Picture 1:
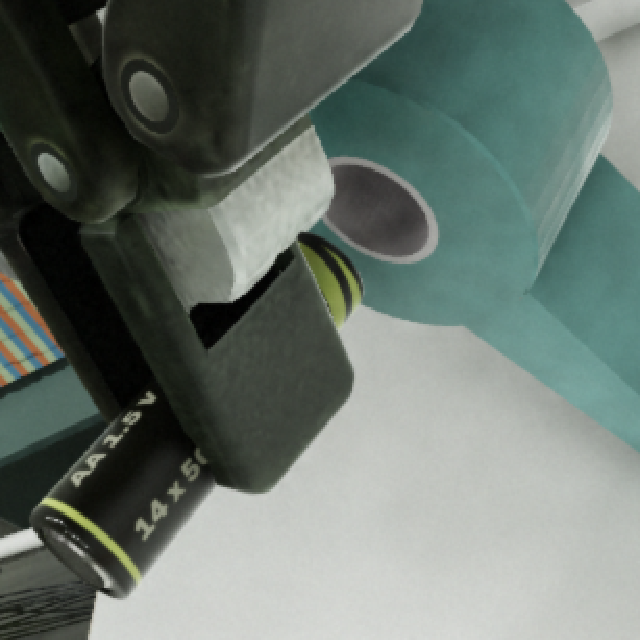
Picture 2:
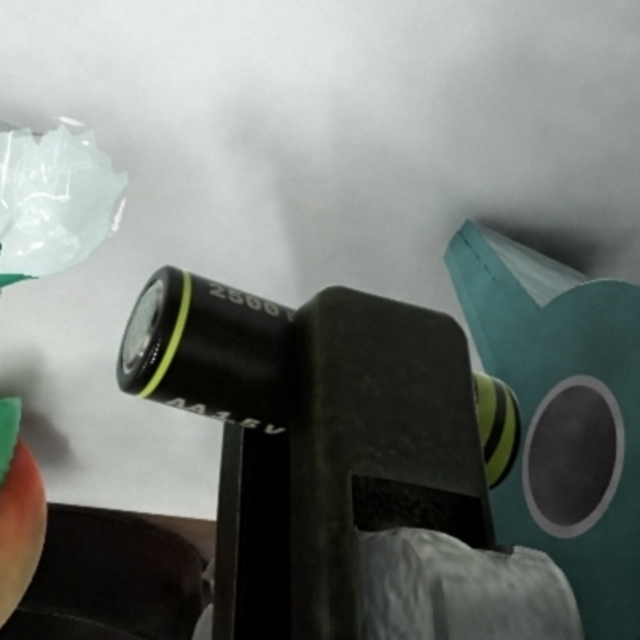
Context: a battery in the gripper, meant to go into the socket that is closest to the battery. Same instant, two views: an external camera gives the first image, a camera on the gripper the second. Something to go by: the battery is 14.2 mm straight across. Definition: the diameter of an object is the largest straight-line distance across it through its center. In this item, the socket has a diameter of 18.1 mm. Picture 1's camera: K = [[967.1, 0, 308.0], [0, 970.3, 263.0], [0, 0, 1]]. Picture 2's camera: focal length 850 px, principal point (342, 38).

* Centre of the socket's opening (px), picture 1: (371, 212)
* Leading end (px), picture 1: (327, 262)
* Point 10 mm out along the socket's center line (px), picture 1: (339, 260)
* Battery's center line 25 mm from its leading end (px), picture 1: (217, 393)
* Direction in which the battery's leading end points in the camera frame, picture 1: [0.55, -0.64, 0.53]
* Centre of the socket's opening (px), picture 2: (570, 452)
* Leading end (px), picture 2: (496, 438)
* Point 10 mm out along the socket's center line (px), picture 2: (511, 428)
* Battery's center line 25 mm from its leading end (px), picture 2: (335, 386)
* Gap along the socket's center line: 12.3 mm
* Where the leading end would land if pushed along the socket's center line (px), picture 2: (569, 467)
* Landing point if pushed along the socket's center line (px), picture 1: (367, 202)
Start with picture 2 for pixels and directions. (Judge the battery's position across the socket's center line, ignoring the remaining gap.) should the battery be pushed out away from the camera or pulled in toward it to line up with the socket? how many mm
pushed out away from the camera, 0.7 mm
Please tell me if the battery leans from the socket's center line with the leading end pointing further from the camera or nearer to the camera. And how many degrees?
Further, 4°
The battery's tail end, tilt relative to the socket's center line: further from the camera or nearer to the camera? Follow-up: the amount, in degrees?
Nearer, 4°
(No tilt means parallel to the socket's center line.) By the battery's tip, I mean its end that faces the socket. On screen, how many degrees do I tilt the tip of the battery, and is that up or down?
3°, down
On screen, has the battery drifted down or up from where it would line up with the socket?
Down
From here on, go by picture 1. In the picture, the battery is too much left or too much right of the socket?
Too much left
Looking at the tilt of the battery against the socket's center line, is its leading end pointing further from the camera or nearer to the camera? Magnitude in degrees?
Further, 1°
